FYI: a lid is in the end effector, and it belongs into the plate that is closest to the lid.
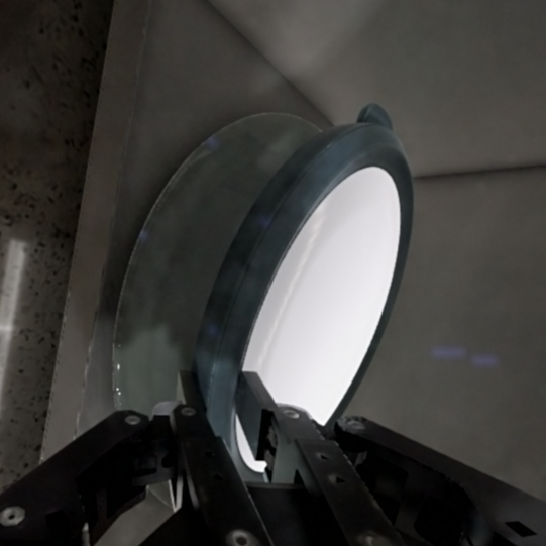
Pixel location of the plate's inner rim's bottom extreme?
(237, 496)
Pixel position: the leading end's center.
(311, 320)
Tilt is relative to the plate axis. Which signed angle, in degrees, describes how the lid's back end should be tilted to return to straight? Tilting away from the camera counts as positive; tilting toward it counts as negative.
-6°
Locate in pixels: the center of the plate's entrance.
(277, 331)
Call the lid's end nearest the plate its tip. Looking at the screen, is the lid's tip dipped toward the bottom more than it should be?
No
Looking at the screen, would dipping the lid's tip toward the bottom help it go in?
Yes
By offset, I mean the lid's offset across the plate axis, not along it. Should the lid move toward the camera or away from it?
away
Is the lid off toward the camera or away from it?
toward
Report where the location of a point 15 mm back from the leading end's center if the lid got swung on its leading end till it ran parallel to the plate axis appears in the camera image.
(334, 324)
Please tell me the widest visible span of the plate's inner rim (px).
374 px
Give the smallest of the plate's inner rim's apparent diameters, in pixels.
213 px
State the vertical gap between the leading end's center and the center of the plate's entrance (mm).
27 mm
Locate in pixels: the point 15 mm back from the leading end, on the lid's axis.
(334, 328)
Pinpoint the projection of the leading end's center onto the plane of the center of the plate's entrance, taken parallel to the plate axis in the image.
(273, 313)
